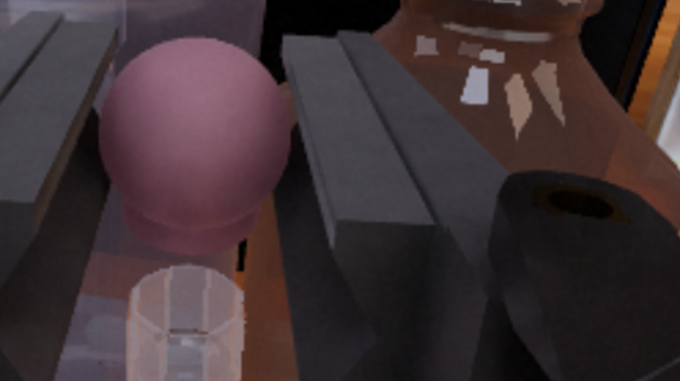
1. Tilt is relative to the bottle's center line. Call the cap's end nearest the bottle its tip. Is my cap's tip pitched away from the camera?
Yes.
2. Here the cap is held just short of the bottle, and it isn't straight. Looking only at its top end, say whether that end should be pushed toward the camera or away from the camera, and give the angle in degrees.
Away from the camera, 4°
